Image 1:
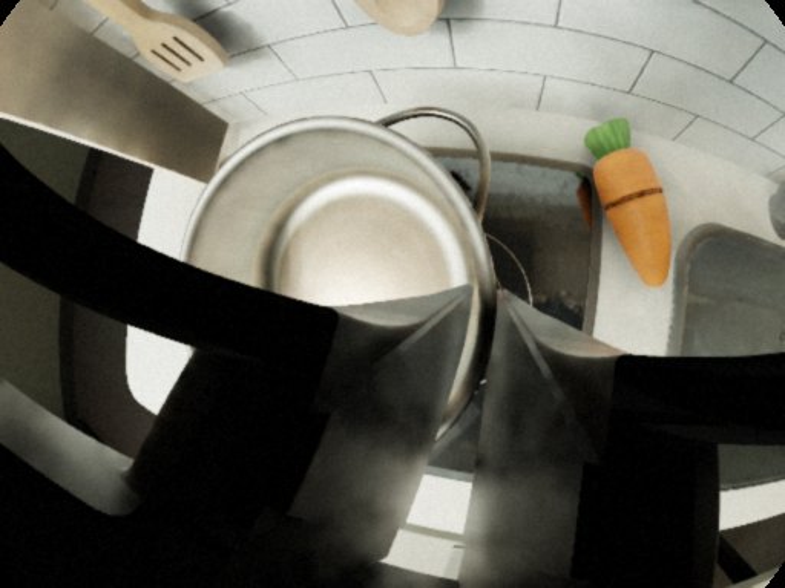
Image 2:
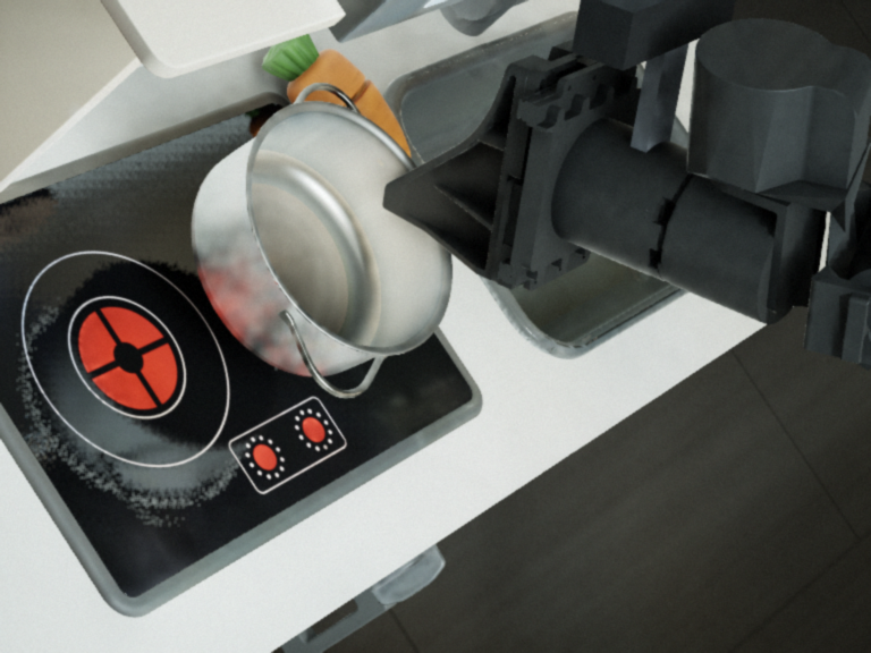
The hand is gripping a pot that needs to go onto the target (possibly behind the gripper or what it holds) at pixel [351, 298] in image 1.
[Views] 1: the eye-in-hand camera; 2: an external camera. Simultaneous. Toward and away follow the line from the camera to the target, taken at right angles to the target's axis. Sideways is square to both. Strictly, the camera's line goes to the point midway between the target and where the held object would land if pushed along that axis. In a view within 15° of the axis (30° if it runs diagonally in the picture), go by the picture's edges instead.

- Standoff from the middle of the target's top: 38.3 mm
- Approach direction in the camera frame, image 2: [-0.62, 0.47, 0.64]
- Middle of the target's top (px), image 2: [212, 326]
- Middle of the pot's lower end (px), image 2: [278, 268]
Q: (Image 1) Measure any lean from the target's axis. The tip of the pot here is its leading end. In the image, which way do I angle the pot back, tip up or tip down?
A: Tip down
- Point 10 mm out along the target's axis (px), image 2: [224, 316]
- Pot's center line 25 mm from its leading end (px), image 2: [313, 248]
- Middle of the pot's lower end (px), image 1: [356, 291]
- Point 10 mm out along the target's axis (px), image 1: [344, 297]
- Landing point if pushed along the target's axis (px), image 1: [381, 295]
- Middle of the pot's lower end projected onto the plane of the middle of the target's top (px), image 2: [231, 307]
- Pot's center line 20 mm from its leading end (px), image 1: [337, 295]
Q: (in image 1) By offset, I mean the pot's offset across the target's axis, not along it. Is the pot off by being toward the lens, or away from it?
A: Toward the lens, 17.8 mm.
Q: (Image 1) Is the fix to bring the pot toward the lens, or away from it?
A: Away from the lens, 17.8 mm.
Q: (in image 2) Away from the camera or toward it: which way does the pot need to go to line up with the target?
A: toward
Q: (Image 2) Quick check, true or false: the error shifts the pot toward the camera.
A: False
